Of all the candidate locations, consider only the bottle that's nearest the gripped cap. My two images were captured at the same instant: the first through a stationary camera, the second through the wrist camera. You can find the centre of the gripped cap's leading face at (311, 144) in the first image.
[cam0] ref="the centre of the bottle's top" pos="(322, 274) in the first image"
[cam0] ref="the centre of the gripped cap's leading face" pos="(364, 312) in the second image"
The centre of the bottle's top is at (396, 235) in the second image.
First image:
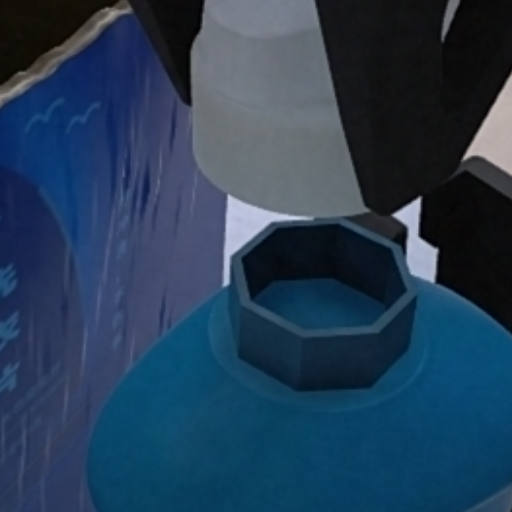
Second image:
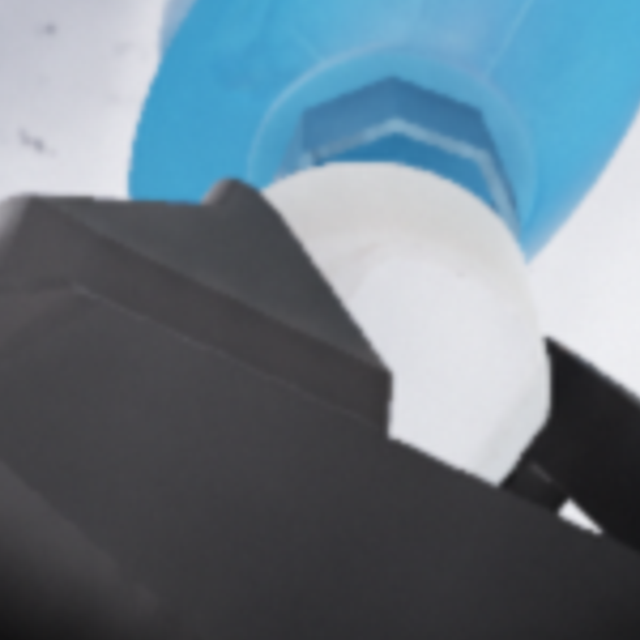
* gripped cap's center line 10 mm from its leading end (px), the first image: (315, 81)
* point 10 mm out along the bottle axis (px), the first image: (328, 219)
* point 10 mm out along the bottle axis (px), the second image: (399, 283)
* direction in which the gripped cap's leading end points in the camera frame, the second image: [-0.09, -0.50, 0.86]
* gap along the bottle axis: 20 mm
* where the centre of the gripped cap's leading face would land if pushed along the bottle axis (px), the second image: (359, 213)
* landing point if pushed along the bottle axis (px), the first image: (300, 257)
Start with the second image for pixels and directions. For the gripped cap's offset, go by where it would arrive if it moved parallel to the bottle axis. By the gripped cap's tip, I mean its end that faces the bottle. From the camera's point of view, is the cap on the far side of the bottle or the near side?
The near side
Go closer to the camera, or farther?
Farther.
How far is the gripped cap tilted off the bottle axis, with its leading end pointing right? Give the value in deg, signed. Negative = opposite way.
0.7
